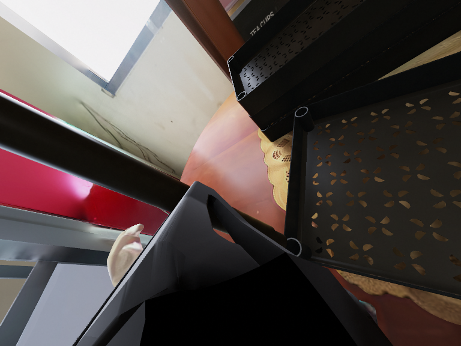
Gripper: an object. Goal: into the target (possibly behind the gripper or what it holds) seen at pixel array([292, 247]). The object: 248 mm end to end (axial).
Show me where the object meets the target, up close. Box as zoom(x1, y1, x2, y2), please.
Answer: zoom(240, 190, 340, 290)
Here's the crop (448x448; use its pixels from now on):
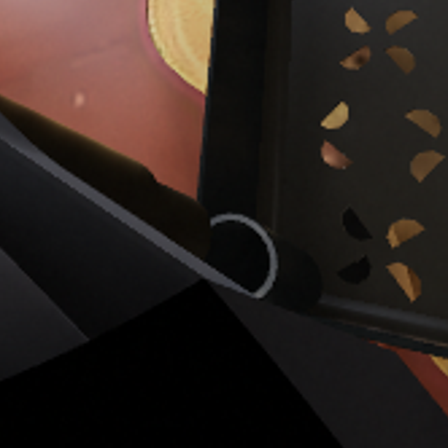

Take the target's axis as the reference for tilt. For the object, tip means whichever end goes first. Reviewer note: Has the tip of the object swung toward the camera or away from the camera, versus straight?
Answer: The tip has swung 12° toward the camera.

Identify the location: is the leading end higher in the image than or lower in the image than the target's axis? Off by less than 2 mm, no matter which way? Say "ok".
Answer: ok
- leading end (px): [180, 234]
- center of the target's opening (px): [233, 258]
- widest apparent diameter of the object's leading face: 78 px
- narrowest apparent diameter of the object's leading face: 64 px
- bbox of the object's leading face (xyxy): [149, 196, 214, 274]
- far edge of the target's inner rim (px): [201, 245]
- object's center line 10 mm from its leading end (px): [147, 219]
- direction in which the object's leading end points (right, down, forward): [0.74, 0.47, 0.49]
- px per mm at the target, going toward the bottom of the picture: 5.1
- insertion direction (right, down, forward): [0.62, 0.45, 0.65]
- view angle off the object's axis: 36 deg
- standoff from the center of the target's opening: 26 mm
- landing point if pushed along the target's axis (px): [233, 255]
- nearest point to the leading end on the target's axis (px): [180, 237]
